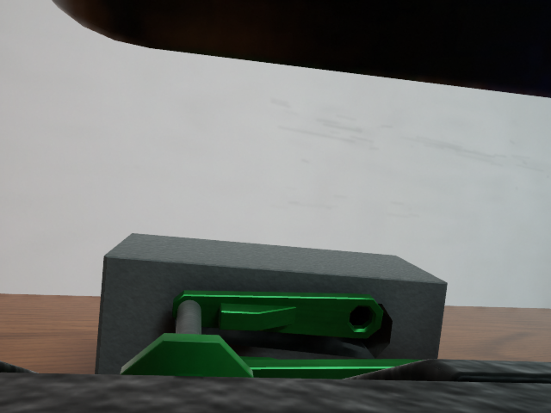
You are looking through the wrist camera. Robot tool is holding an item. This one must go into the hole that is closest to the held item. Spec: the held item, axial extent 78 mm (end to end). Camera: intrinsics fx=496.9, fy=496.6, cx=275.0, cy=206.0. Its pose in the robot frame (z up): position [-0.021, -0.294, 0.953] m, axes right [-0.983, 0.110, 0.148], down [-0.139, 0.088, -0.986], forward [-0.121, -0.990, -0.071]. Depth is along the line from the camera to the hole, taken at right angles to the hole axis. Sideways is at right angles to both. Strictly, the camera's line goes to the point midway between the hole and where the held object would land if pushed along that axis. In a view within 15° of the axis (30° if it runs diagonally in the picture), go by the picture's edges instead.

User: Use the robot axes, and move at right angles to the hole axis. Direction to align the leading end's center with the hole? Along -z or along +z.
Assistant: -z
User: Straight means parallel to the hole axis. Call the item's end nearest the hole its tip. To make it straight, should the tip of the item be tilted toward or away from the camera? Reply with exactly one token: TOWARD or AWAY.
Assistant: AWAY
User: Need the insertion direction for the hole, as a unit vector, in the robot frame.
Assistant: [0.00, -1.00, 0.00]
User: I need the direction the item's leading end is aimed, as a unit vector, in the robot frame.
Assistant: [0.06, -0.99, 0.13]
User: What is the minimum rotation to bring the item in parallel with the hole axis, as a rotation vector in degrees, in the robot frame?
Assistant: [7, 0, -4]
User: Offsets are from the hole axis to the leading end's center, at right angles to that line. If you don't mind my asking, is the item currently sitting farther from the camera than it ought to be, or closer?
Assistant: closer
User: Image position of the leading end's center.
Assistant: [279, 309]
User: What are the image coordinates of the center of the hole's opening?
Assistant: [286, 325]
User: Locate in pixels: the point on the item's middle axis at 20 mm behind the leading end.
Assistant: [290, 339]
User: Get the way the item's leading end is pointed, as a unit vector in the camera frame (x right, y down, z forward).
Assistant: [-0.15, -0.22, 0.96]
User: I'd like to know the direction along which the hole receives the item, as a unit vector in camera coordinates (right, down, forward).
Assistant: [-0.11, -0.09, 0.99]
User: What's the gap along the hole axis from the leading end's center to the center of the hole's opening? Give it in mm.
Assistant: 3.4 mm
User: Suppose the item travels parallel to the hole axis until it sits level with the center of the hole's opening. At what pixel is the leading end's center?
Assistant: [278, 306]
